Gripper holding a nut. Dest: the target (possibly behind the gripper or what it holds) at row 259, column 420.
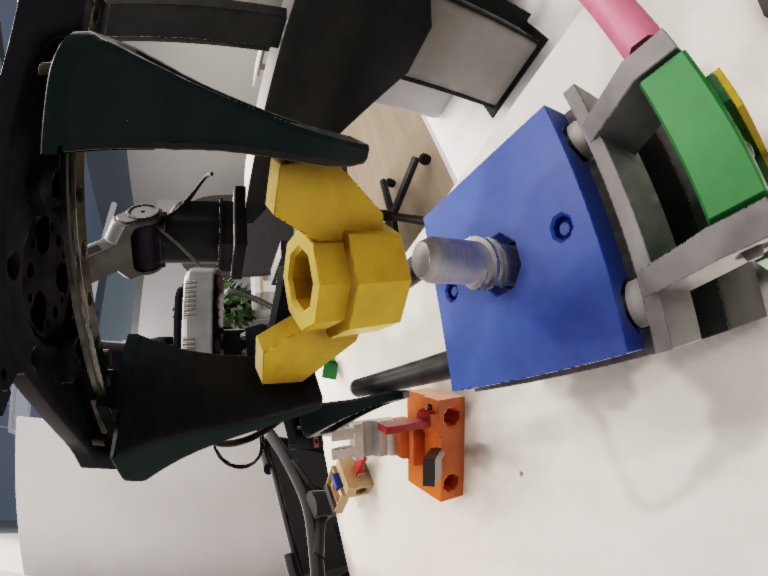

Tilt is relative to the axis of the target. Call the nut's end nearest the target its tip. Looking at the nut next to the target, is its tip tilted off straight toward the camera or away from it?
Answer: Its tip is tilted off away from the camera.

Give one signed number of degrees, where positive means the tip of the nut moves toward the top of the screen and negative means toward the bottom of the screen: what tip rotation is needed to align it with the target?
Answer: -4.6

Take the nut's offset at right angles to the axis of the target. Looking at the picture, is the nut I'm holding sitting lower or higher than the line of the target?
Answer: lower

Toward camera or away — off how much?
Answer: 2.2 mm away from the camera.
